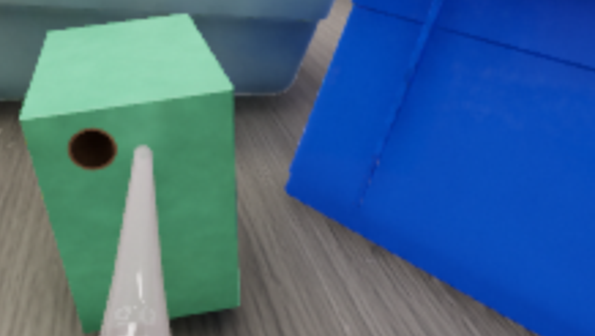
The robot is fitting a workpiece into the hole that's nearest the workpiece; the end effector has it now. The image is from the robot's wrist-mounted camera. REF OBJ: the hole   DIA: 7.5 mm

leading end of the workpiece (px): [143, 153]
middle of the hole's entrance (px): [92, 149]
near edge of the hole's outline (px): [90, 130]
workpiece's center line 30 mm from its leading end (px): [138, 265]
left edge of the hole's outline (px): [70, 150]
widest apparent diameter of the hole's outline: 43 px
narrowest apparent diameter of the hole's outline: 37 px
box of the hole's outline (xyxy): [70, 130, 114, 167]
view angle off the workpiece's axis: 27°
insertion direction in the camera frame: [-0.13, -0.51, 0.85]
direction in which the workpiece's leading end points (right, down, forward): [-0.04, -0.46, 0.89]
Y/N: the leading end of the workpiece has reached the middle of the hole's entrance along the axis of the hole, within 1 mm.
yes
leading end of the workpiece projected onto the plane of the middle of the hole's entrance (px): [142, 150]
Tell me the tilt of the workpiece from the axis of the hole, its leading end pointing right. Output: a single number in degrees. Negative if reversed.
+5
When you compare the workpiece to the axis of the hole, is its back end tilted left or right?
left
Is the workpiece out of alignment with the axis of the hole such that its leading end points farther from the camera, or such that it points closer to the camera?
farther
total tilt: 6°
